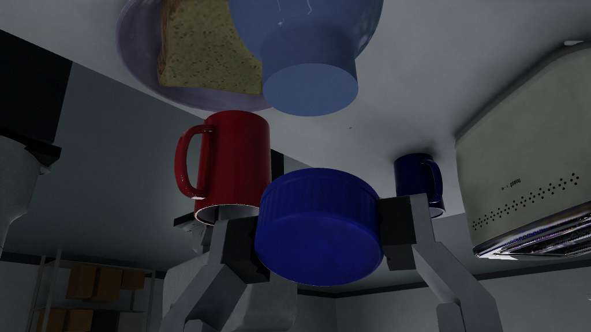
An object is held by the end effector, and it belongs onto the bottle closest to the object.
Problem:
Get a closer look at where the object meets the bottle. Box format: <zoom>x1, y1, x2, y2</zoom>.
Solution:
<zoom>190, 10, 490, 310</zoom>
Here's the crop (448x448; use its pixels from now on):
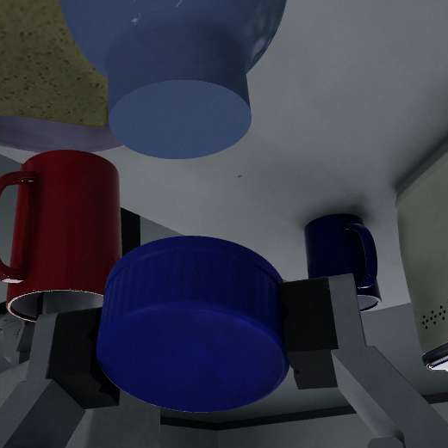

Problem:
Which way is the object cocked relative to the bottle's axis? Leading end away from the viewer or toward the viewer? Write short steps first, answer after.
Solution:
If it were straight, the object would be seen about 72° from end-on
It's seen about 50° from end-on
Its rear end leans 72 - 50 = 22° toward the viewer, so its leading end points away from the viewer
Answer: away

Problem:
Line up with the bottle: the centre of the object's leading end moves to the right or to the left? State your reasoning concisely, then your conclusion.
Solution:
Leading end at [195, 298], bottle at [180, 123]
Gap along the axis ≈ 43.0 mm
Pushed straight on, it lands at [186, 136]
Its miss has a component of 4.9 px to the right
Scale that way ≈ 4.03 px/mm
Offset = 4.9 / 4.03 = 1.2 mm
Answer: left

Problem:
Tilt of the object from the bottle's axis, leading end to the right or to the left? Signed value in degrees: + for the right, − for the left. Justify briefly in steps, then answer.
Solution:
Leading end at [195, 298]
10 mm back along its center line: [192, 334]
If it were straight, that would be at [197, 342]
The difference has a component of 4.4 px to the left
At about 4.64 px/mm, that's 4.4 / 4.64 = 0.9 mm
Its rear end leans asin(0.9 / 10) = 5° that way, so its leading end points to the right
Answer: 5

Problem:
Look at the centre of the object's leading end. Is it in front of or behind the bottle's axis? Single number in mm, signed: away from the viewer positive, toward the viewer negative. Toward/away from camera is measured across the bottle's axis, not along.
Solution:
5.7

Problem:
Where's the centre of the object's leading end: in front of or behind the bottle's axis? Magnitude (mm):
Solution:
behind, 5.7 mm

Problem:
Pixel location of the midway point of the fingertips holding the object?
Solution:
[195, 302]

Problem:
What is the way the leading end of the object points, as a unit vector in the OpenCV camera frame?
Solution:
[0.09, -0.70, 0.71]

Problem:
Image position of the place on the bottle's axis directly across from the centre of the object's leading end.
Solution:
[189, 290]
